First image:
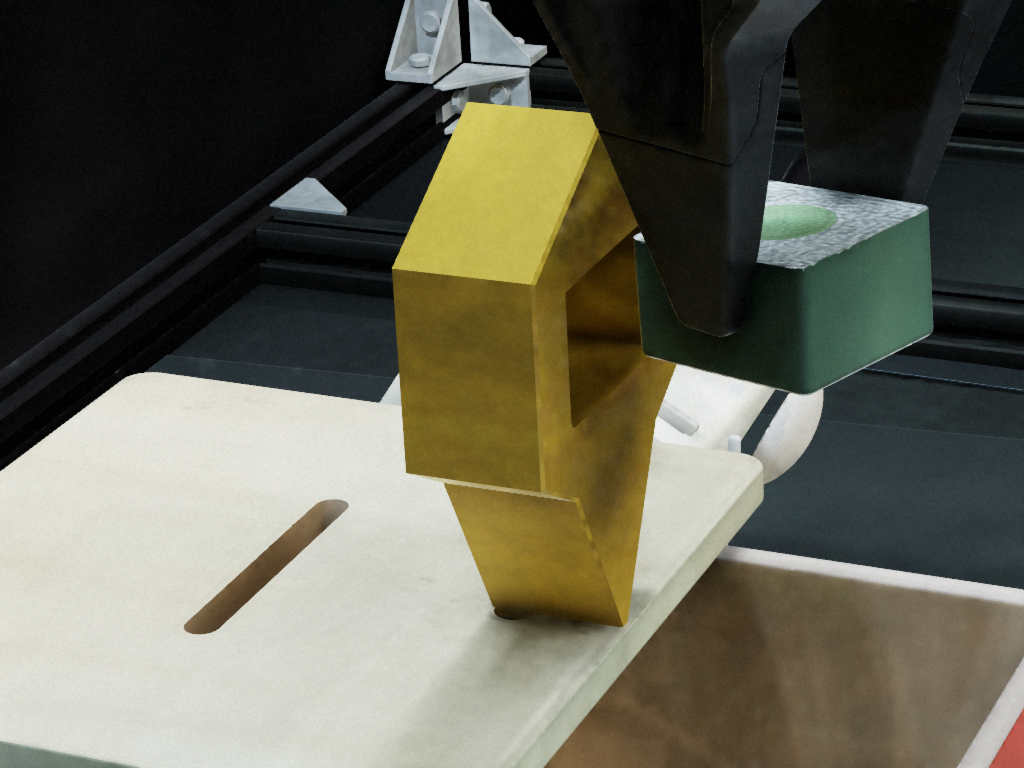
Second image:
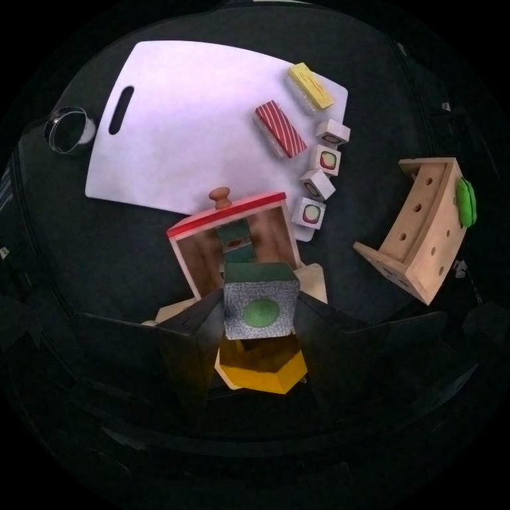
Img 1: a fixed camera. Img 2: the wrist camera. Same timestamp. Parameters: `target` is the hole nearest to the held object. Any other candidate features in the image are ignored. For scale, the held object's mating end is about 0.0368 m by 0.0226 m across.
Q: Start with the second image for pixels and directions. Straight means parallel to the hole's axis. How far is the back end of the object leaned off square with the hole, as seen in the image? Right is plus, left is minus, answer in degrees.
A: 18°
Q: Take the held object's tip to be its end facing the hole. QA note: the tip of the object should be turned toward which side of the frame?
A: Right
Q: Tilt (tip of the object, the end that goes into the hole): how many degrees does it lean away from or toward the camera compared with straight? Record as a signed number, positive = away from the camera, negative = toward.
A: 5°
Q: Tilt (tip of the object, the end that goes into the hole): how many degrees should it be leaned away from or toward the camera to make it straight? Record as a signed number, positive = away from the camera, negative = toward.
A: -5°
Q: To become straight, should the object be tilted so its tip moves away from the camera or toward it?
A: It should be tilted so its tip moves toward the camera.
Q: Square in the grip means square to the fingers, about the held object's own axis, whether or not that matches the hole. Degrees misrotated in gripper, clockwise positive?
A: -6°
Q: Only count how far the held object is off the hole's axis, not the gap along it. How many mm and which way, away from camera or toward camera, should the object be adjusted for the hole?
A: 10.8 mm away from the camera.
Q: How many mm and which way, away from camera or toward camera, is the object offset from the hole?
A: 10.8 mm toward the camera.
